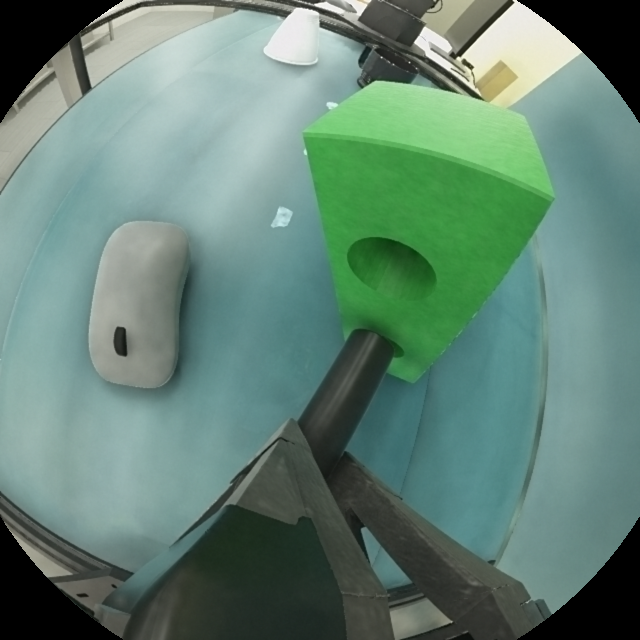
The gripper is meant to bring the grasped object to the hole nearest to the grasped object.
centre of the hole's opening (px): [379, 344]
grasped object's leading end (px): [372, 343]
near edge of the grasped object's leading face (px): [377, 332]
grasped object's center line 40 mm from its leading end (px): [328, 423]
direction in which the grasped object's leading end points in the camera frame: [0.50, -0.76, 0.42]
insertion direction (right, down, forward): [0.45, -0.84, 0.32]
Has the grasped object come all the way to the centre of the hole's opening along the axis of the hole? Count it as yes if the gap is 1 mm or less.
no
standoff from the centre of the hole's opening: 6 mm
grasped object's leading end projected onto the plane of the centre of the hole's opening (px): [378, 331]
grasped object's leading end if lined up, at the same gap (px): [374, 355]
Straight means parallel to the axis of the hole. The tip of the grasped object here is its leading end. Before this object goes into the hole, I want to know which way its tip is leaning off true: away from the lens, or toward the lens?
Away from the lens
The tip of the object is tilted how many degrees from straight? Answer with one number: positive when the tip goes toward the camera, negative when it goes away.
-7°
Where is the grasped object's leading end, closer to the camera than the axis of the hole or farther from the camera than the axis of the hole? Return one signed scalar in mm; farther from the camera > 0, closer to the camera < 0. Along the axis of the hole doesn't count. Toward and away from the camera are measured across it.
-16
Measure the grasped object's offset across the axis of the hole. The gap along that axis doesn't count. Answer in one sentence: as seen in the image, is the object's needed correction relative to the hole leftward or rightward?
Its needed correction is rightward.
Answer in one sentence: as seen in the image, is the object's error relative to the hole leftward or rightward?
Its error is leftward.
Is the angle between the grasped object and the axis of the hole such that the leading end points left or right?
right
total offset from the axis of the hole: 17 mm
